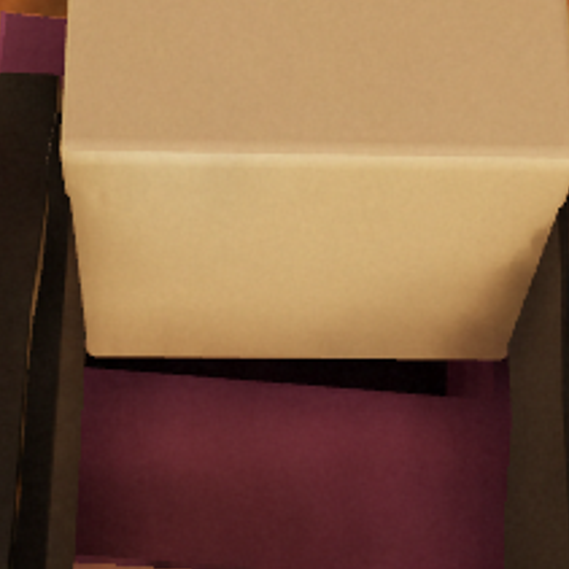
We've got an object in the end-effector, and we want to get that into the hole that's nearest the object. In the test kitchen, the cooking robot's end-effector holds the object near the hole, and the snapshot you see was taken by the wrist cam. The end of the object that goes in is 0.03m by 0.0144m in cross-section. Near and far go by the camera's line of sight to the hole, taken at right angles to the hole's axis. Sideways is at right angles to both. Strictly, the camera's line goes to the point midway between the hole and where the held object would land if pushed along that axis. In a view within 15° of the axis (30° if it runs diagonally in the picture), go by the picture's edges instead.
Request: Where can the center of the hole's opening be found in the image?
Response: (291, 285)
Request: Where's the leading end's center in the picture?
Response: (297, 272)
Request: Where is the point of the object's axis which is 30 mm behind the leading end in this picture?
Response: (321, 62)
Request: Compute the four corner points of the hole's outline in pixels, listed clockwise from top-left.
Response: (93, 171), (496, 209), (492, 400), (74, 366)
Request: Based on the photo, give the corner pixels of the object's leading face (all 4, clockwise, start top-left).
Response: (94, 182), (496, 188), (507, 364), (86, 361)
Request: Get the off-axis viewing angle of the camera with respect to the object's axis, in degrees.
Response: 24°
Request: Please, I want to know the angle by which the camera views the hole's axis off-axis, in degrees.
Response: 19°
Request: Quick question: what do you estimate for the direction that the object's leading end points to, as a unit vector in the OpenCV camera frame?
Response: [-0.06, 0.45, 0.89]
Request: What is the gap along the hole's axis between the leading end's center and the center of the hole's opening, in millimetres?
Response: 3 mm
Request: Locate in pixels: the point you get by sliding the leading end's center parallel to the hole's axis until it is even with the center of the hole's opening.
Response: (292, 283)
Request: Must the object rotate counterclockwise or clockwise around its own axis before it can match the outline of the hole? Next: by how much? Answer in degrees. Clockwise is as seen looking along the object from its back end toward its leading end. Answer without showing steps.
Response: clockwise, 3°
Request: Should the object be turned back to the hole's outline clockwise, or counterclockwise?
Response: clockwise
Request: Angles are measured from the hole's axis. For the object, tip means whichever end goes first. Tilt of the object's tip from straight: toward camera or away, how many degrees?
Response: Toward, 5°
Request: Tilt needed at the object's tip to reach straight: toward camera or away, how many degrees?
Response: Away, 5°
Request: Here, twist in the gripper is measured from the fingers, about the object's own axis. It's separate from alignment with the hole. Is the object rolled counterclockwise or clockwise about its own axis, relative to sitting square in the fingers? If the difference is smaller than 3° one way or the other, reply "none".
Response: none
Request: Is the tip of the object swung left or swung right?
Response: It's swung right.
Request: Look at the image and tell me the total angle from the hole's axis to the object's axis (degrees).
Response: 8°
